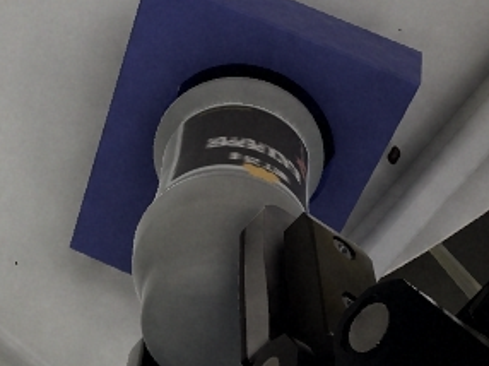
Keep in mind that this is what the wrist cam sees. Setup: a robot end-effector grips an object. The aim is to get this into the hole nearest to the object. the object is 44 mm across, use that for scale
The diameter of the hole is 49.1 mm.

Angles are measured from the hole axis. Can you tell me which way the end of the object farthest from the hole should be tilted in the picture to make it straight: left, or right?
Left

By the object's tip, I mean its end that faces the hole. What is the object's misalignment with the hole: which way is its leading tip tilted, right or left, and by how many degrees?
Left, 8 degrees

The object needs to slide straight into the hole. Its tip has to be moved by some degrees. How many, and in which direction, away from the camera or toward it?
4 degrees, toward the camera.

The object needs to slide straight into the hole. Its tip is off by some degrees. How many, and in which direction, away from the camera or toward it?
4 degrees, away from the camera.

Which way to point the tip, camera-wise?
Toward the camera.

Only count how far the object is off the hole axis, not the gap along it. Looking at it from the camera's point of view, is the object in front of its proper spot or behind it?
front

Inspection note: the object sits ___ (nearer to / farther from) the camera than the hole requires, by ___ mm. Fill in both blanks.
Nearer to, 3.3 mm

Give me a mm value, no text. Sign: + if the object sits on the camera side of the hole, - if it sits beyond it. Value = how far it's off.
3.3
